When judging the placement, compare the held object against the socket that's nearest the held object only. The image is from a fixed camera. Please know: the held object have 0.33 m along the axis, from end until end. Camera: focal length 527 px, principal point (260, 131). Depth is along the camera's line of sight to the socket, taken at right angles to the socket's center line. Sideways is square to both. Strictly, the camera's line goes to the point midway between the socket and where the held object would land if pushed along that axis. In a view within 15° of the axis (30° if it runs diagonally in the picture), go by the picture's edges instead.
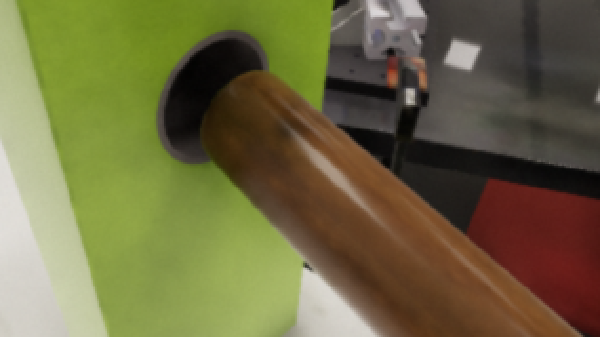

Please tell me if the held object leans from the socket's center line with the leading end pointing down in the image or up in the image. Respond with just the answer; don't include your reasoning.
Up

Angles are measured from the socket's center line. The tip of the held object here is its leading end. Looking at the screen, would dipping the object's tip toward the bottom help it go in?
Yes

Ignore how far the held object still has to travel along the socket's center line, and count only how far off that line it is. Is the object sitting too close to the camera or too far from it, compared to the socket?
Too far

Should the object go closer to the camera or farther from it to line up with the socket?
Closer

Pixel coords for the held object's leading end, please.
(237, 110)

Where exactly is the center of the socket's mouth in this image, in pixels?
(217, 100)

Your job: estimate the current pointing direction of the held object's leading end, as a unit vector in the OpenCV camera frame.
[-0.60, -0.58, 0.56]

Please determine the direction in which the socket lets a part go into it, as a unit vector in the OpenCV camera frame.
[-0.67, -0.47, 0.58]

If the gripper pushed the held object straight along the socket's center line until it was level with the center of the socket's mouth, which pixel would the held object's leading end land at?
(224, 101)

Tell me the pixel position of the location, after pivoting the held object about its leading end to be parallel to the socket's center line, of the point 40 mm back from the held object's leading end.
(467, 268)
